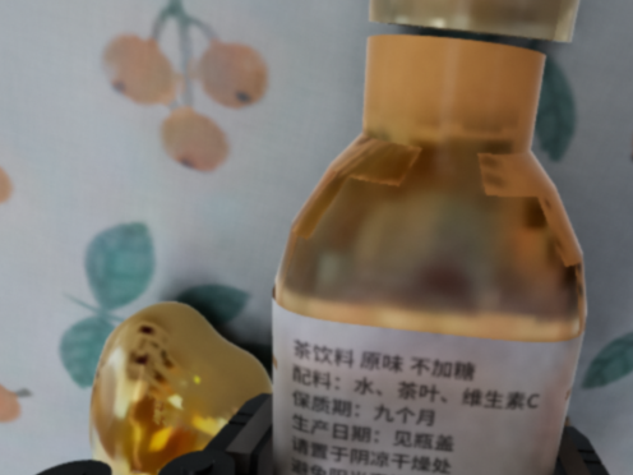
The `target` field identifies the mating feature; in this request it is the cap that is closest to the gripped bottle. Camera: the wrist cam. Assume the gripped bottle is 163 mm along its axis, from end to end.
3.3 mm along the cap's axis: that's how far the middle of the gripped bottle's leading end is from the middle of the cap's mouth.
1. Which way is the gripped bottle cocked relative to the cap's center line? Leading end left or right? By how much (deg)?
0°

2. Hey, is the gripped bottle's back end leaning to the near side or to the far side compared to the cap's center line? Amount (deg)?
6° to the near side

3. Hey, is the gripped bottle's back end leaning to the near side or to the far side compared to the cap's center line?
Near side
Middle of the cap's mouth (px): (468, 31)
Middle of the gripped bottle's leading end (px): (456, 48)
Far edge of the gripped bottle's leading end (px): (456, 55)
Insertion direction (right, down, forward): [0.10, -0.92, -0.38]
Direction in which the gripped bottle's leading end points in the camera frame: [0.10, -0.96, -0.28]
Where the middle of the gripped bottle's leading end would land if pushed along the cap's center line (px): (458, 30)
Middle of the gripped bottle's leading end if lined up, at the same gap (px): (466, 49)
